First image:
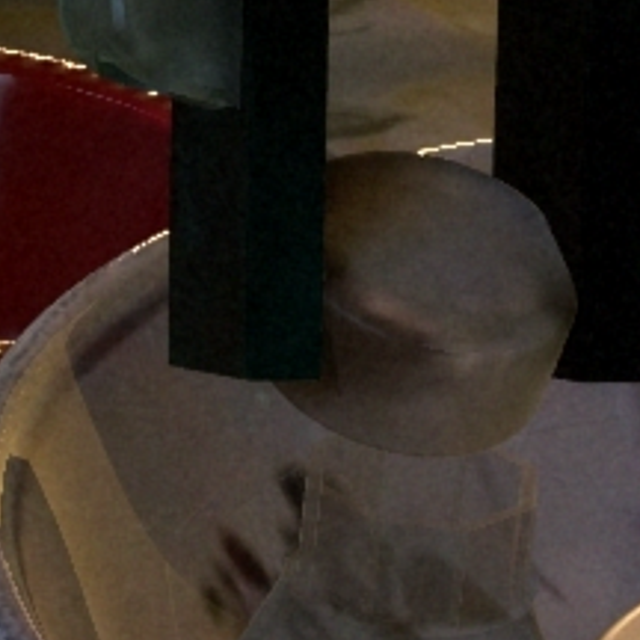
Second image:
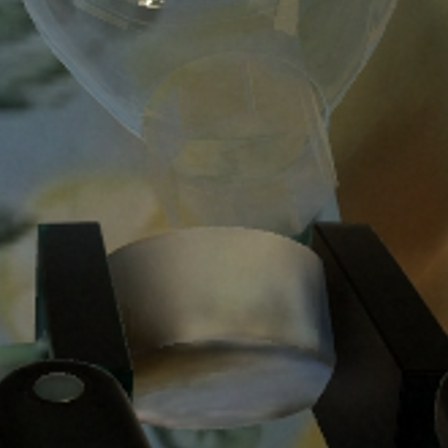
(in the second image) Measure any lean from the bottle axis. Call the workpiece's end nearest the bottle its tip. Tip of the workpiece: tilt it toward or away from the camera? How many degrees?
Away, 19°
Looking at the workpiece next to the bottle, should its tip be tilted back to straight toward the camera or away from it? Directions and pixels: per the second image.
Its tip should be tilted back away from the camera.
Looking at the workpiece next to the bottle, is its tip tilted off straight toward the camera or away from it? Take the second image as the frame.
Its tip is tilted off toward the camera.
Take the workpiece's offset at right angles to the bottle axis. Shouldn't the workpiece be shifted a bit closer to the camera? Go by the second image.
Yes
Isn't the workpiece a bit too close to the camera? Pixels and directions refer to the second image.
No
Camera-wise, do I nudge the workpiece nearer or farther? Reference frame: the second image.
nearer
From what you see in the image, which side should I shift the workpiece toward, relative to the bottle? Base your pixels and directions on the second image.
The right
